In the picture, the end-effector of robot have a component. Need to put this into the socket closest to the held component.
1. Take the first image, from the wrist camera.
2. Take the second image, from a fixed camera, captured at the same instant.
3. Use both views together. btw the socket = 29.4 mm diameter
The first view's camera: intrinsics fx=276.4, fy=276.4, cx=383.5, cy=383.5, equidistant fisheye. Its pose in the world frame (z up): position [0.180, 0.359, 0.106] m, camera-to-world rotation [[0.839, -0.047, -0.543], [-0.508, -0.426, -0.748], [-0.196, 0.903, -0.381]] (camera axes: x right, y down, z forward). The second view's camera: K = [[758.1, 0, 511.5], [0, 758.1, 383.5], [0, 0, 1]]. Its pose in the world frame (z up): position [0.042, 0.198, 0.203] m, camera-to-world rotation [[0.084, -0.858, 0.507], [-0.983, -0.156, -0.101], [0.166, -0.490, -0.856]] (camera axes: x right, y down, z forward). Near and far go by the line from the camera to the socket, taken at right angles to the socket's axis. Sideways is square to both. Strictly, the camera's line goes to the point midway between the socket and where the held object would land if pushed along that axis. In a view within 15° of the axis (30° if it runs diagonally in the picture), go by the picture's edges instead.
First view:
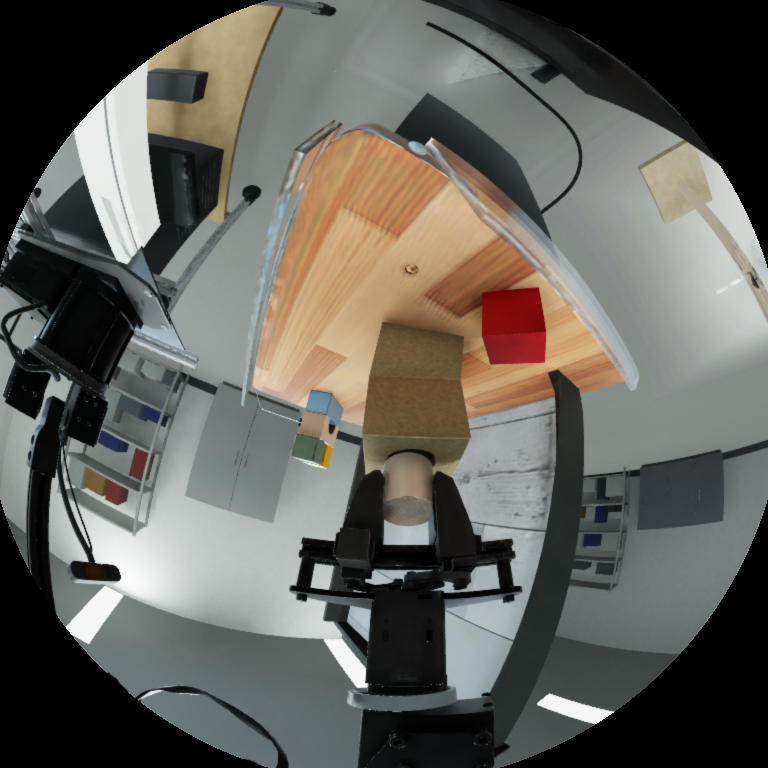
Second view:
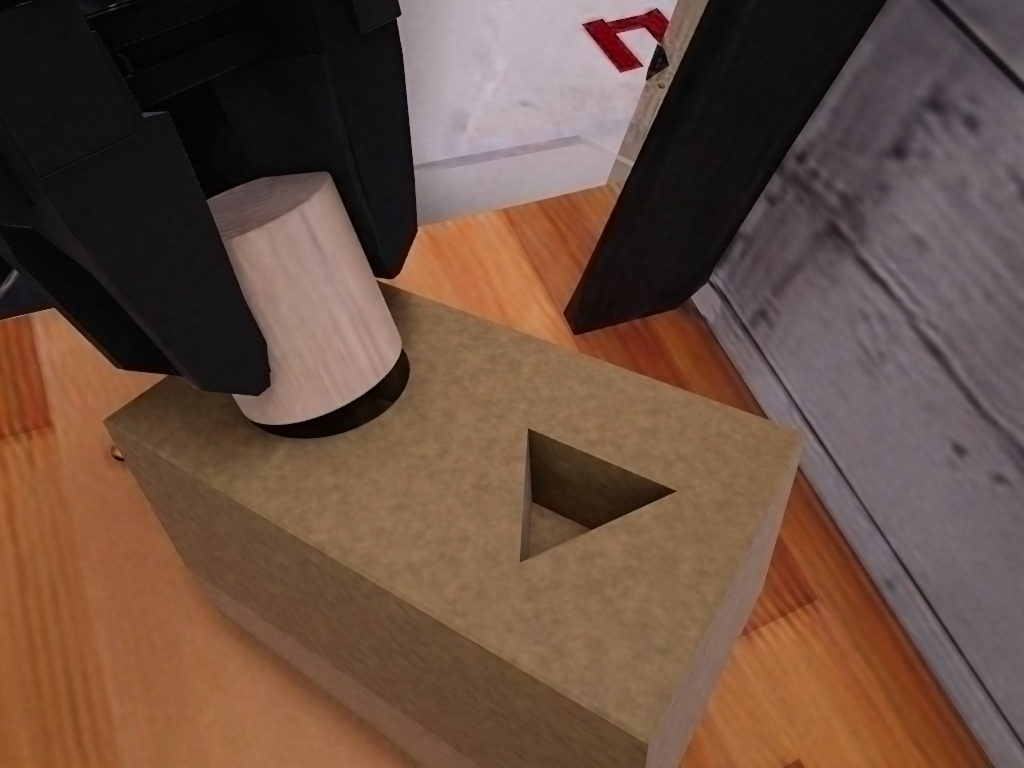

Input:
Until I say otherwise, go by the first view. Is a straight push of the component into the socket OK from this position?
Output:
No. Swing the component's tail end 15.3° away from the camera, pivoting on its leading end. Shift the component 2.1 mm right and 2.0 mm towards the camera. Then slide it straight in.
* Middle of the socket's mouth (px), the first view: (411, 461)
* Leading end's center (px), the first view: (407, 469)
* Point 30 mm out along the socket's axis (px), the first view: (411, 511)
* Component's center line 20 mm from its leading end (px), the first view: (407, 497)
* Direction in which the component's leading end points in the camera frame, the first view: [0.06, -0.51, 0.86]
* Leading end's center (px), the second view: (322, 372)
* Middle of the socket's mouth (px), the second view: (325, 378)
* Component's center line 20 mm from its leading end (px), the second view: (269, 267)
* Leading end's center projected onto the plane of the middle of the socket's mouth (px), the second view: (327, 388)
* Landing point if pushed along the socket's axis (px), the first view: (407, 463)
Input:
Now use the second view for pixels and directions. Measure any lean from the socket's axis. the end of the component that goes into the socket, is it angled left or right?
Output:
right
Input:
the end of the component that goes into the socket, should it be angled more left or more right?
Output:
left
